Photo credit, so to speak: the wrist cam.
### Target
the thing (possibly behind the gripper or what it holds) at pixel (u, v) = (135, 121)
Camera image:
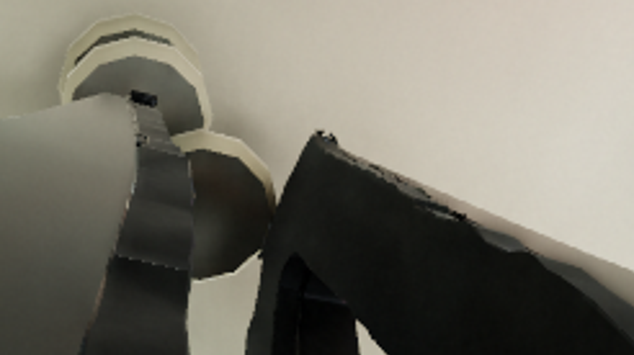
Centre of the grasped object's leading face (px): (198, 200)
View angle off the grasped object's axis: 21 degrees
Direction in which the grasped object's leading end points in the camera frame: [-0.04, -0.33, 0.94]
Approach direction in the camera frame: [-0.06, -0.42, 0.91]
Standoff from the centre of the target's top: 0.24 cm
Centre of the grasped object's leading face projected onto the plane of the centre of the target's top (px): (196, 191)
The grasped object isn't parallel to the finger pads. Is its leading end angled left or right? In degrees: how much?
0 degrees
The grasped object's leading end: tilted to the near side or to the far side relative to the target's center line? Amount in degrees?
Far side, 5 degrees
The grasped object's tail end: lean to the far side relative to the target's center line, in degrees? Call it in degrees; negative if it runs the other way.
-5
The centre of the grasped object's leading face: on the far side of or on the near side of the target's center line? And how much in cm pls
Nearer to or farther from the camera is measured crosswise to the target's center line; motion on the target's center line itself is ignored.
Far side, 0.88 cm
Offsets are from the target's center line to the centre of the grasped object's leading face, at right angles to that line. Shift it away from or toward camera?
Toward
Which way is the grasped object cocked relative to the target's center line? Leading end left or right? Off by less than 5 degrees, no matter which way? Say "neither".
neither
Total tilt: 5 degrees
